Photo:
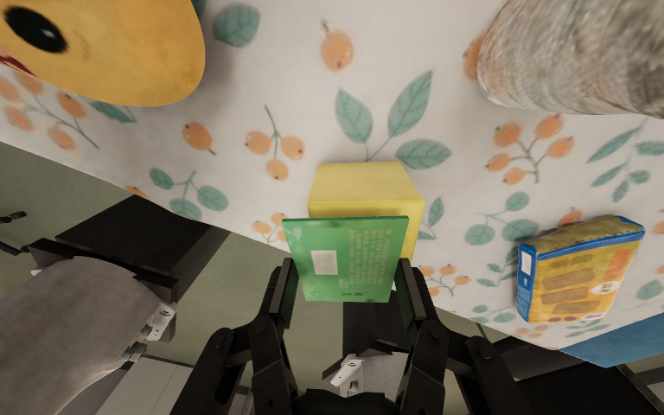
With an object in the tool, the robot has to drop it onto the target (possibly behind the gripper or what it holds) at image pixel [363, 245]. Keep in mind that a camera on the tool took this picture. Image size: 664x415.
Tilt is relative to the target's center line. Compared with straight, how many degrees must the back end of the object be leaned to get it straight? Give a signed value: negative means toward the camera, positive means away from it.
-7°

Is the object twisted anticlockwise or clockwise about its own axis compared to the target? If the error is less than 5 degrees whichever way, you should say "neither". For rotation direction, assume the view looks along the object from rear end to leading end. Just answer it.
neither

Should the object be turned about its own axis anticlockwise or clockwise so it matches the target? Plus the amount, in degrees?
0 degrees

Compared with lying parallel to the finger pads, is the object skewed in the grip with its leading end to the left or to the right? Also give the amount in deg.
Can't tell exactly from this view: somewhere between 27 degrees left and 26 degrees right. I'd look again from closer, or from another side.

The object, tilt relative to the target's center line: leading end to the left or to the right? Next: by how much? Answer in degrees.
0 degrees

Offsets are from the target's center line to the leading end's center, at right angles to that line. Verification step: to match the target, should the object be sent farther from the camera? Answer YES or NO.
NO

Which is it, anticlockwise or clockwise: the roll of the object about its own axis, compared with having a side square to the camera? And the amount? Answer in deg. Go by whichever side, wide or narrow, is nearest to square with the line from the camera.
2 degrees anticlockwise

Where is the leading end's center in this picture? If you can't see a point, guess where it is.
(344, 266)

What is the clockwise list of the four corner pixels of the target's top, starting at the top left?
(306, 203), (426, 201), (407, 279), (317, 278)

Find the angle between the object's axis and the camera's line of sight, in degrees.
57

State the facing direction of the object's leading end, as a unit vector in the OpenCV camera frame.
[0.05, -0.64, 0.76]

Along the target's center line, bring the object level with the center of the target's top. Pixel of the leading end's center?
(344, 257)

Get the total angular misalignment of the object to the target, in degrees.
7
